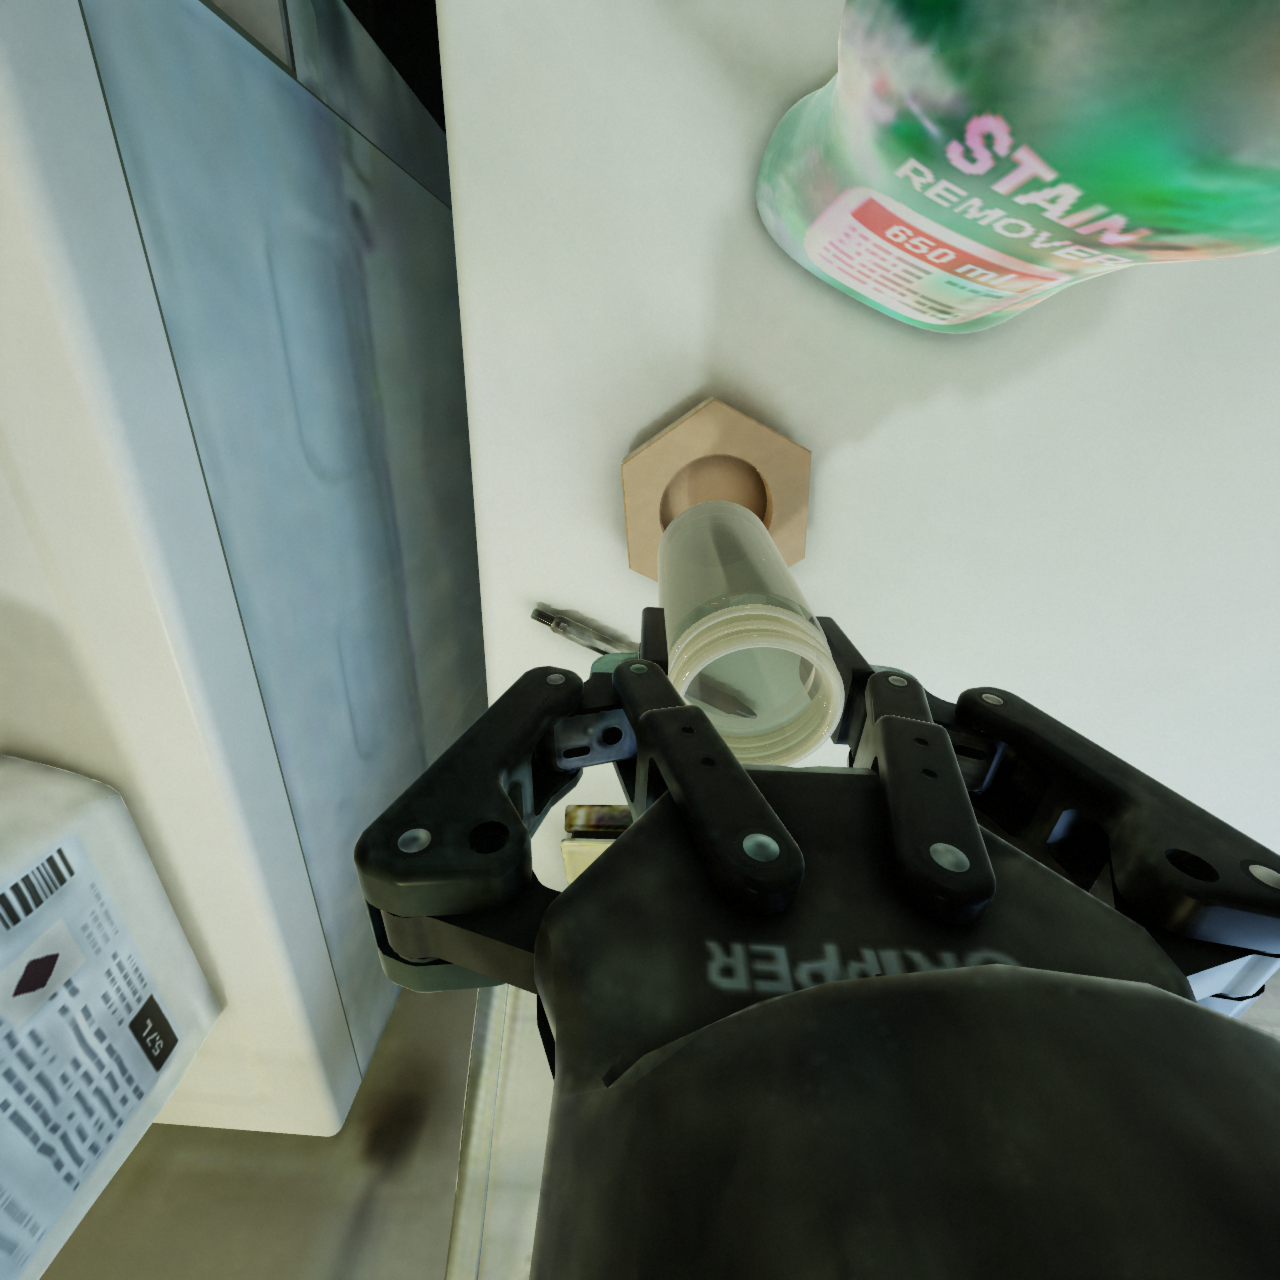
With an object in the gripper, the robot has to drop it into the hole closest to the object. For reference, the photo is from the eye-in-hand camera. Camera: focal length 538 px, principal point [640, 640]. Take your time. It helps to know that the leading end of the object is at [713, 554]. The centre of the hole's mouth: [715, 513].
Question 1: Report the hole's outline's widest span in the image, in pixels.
116 px

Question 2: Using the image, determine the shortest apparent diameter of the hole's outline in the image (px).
110 px

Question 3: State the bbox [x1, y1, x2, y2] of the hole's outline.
[659, 454, 772, 567]

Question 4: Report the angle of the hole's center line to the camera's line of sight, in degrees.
14 degrees

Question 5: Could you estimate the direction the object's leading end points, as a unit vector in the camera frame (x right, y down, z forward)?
[0.02, -0.50, 0.86]

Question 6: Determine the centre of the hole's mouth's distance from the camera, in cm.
25.7 cm

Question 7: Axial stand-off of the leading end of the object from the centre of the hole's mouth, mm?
Unclear when looking along the axis: probably 17 to 44 mm. A look from the side would settle it.

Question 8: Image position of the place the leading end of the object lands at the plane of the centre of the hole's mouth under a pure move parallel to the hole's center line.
[707, 536]

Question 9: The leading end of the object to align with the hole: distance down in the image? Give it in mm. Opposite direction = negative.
-10.8

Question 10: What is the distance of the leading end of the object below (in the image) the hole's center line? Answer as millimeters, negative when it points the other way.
+10.8

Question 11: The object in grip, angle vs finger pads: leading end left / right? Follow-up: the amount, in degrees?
0 degrees

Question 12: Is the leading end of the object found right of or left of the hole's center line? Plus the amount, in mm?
Left, 3.1 mm

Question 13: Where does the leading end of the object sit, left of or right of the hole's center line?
Left

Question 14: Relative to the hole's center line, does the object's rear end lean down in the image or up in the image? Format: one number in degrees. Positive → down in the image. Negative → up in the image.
+5

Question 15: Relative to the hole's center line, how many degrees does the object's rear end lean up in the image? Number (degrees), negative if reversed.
-5

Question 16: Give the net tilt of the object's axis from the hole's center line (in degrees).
5 degrees
